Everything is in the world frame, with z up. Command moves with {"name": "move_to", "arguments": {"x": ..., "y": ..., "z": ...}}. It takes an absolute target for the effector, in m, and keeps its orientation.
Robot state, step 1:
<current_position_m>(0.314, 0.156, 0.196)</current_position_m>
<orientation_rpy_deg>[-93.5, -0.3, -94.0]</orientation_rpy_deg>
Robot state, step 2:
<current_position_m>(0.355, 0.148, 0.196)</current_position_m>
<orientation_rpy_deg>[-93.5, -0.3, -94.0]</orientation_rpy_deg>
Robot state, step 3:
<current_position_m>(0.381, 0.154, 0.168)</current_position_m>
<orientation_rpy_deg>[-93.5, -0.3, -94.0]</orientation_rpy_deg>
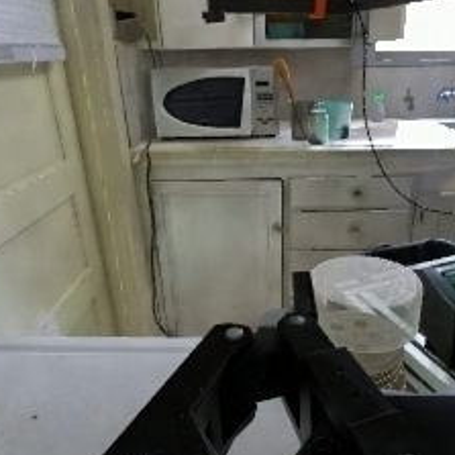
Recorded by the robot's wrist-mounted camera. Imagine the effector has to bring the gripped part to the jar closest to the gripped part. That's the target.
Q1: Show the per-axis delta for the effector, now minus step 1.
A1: (0.067, -0.002, -0.028)
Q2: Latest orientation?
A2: [-93.5, -0.3, -94.0]
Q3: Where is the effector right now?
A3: (0.381, 0.154, 0.168)
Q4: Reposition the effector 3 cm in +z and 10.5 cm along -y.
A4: {"name": "move_to", "arguments": {"x": 0.381, "y": 0.049, "z": 0.198}}
